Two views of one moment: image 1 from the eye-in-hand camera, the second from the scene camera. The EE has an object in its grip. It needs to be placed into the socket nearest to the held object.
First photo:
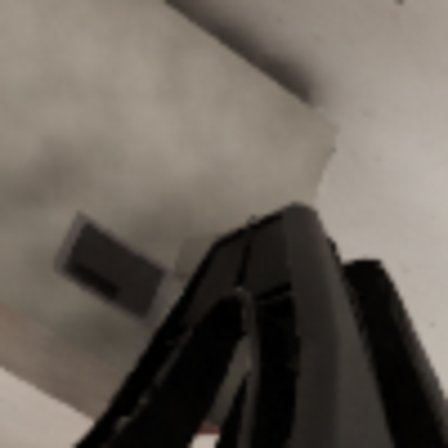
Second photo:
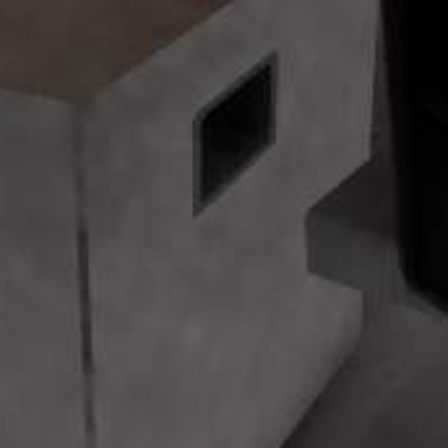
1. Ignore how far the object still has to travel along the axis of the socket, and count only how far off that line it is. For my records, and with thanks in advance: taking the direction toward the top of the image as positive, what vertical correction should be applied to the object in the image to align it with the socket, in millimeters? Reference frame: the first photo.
+5.3 mm
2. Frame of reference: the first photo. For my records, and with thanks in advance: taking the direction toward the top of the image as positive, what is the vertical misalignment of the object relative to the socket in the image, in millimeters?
-5.3 mm
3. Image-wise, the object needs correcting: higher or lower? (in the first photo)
Higher
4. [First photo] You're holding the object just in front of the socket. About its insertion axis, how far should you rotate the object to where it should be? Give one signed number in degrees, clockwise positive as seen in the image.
+6°
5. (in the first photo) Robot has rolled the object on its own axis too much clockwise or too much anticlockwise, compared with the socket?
anticlockwise
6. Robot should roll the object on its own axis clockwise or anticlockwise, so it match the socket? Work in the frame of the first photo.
clockwise
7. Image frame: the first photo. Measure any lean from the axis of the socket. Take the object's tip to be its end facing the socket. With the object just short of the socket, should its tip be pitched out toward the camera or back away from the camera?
Back away from the camera
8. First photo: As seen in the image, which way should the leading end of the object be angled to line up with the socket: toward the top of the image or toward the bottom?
bottom
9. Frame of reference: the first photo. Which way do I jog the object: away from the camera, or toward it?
toward
